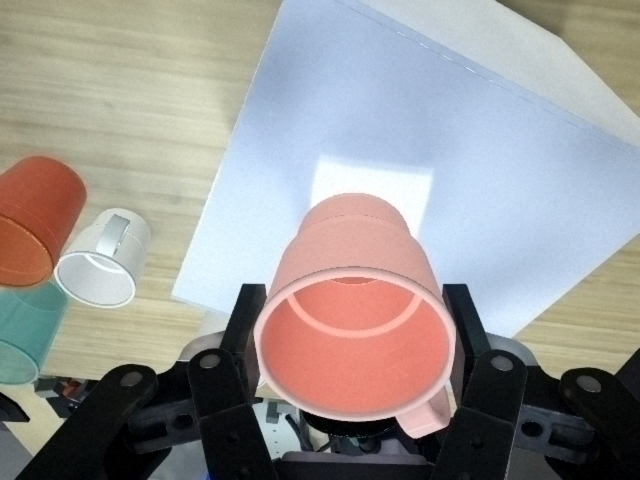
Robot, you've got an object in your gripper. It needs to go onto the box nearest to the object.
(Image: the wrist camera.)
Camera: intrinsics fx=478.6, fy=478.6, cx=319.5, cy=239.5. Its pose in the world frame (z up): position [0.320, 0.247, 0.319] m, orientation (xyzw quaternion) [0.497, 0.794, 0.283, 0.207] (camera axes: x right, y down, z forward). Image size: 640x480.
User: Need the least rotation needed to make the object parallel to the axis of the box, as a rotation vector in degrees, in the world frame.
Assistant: [-5, 9, 0]
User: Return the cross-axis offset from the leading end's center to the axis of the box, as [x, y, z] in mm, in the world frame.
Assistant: [-1.4, 21.7, 0.0]
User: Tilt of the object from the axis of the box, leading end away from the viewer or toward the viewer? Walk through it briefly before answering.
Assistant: If it were straight, the object would be seen about 41° from end-on
It's seen about 31° from end-on
Its back end leans 41 - 31 = 10° toward the viewer, so its leading end points away from the viewer
=> away
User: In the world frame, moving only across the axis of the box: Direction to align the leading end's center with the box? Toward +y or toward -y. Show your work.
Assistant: Move to the right ≈ 19.1 mm, along [-0.53, 0.85, 0.00]
Move away from the viewer ≈ 10.3 mm, along [0.85, 0.53, 0.00]
y: 19.1 × 0.85 + 10.3 × 0.53 = 21.7 mm
=> +y
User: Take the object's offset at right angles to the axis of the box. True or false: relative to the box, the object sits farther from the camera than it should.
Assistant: False
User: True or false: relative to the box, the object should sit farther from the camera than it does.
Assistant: True
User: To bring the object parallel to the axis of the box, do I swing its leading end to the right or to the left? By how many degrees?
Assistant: right, 1°
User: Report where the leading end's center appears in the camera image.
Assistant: (353, 240)
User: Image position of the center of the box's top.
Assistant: (398, 248)
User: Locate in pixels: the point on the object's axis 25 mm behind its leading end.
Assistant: (353, 275)
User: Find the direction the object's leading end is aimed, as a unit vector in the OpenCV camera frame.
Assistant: [0.06, -0.52, 0.85]
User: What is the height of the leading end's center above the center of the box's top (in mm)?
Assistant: 5.2 mm
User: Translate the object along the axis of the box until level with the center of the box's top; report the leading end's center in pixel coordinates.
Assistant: (353, 232)
